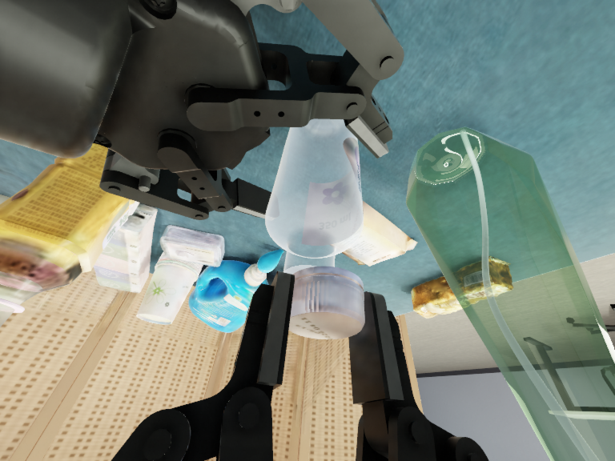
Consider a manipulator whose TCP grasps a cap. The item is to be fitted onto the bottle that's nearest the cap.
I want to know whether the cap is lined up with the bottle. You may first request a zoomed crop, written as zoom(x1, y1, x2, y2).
zoom(240, 200, 400, 360)
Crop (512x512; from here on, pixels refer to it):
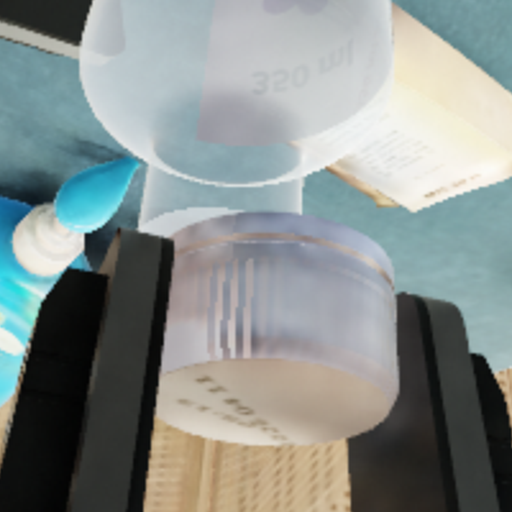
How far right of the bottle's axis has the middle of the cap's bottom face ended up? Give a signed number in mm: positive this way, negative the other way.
7.7
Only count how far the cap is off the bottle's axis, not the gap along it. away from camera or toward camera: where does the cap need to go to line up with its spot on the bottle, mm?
away from camera, 8.5 mm
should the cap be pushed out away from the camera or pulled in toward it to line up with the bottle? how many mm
pushed out away from the camera, 8.5 mm
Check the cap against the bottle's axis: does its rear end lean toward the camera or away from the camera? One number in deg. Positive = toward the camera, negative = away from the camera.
3
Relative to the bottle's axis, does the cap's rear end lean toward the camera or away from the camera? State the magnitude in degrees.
toward, 3 degrees
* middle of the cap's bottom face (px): (269, 276)
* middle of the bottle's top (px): (217, 249)
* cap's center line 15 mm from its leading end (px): (269, 387)
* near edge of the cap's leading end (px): (277, 210)
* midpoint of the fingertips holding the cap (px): (267, 338)
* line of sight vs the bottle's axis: 63 degrees
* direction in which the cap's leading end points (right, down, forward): [0.06, -0.75, 0.66]
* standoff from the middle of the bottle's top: 8.0 mm
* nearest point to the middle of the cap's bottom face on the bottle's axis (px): (213, 298)
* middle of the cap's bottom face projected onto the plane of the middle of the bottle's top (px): (271, 225)
